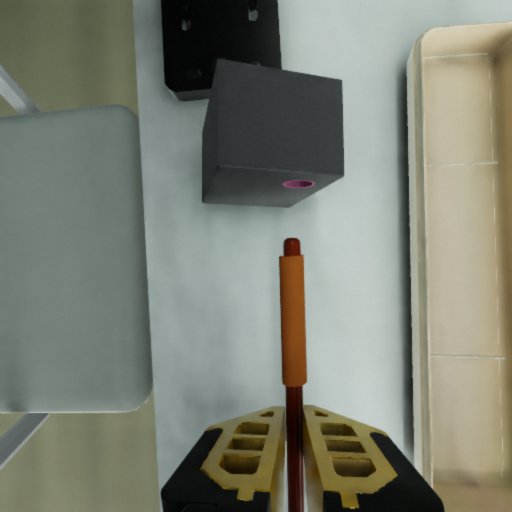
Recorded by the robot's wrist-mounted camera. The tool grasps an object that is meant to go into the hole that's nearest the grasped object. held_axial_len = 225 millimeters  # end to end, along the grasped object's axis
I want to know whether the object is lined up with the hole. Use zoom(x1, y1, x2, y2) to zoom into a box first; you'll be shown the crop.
zoom(180, 110, 400, 330)
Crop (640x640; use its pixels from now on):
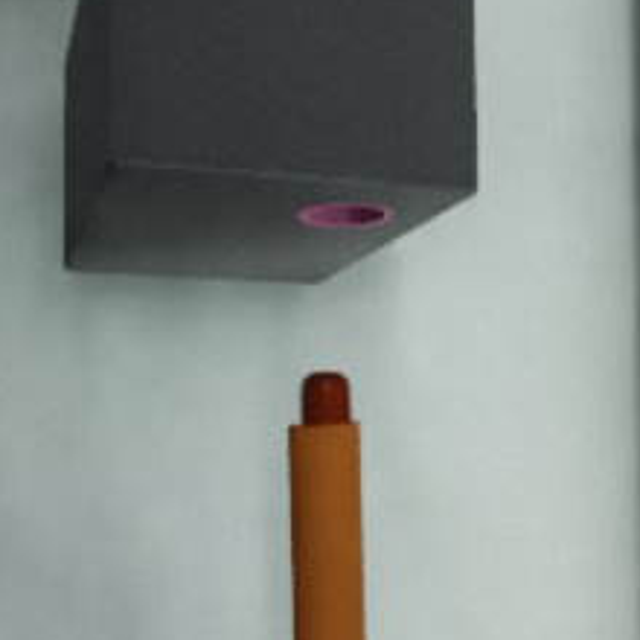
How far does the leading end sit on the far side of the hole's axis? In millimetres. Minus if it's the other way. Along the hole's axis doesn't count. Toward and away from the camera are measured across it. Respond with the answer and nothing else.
-3.7
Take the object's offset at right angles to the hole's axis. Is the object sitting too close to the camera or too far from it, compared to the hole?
Too close
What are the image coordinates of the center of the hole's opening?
(344, 216)
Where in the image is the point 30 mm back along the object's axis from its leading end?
(328, 582)
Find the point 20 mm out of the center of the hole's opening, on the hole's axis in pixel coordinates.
(346, 350)
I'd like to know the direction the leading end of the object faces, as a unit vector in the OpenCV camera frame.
[-0.02, -1.00, 0.00]
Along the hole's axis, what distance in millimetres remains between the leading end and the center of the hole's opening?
23.4 mm
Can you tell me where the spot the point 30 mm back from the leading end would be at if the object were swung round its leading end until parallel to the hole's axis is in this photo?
(327, 584)
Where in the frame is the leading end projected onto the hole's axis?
(347, 374)
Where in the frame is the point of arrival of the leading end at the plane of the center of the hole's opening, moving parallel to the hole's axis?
(322, 209)
